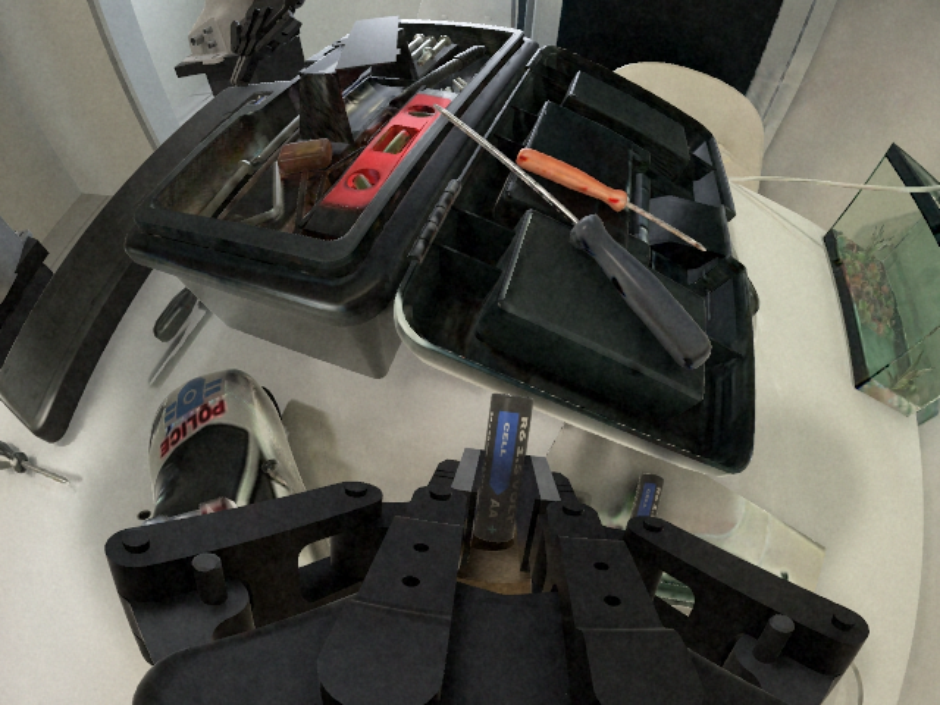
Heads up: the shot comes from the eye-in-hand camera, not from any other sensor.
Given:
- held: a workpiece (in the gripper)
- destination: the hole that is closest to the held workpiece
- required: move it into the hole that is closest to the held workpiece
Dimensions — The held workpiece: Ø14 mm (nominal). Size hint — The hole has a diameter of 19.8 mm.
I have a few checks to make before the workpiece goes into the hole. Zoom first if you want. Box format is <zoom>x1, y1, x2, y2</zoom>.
<zoom>410, 360, 620, 570</zoom>
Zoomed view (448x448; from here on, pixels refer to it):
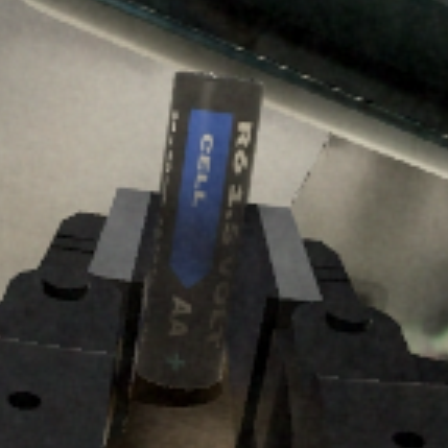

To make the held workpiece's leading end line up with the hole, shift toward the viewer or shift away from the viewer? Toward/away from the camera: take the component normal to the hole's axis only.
away

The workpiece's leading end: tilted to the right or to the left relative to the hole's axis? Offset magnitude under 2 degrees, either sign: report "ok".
ok
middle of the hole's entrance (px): (162, 383)
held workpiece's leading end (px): (176, 379)
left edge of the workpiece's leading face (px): (132, 373)
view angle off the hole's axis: 68.5 degrees
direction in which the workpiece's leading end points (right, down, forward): [-0.13, 0.99, -0.09]
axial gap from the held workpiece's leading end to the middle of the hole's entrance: 2.1 mm
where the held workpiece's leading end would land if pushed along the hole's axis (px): (174, 391)
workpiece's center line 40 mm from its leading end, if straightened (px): (206, 135)
